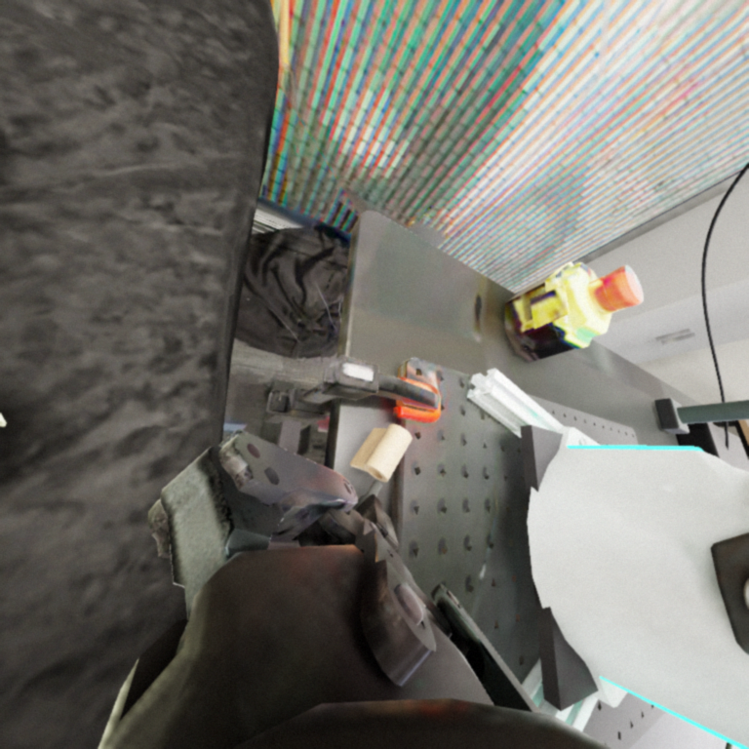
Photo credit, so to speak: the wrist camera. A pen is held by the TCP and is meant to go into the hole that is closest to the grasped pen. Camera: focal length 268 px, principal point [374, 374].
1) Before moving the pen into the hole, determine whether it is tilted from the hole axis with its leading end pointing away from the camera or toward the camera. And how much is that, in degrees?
6° away
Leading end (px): [378, 482]
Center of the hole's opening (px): [375, 473]
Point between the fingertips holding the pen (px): [369, 517]
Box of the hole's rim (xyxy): [368, 468, 382, 478]
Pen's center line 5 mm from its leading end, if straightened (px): [373, 490]
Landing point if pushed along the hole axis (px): [380, 478]
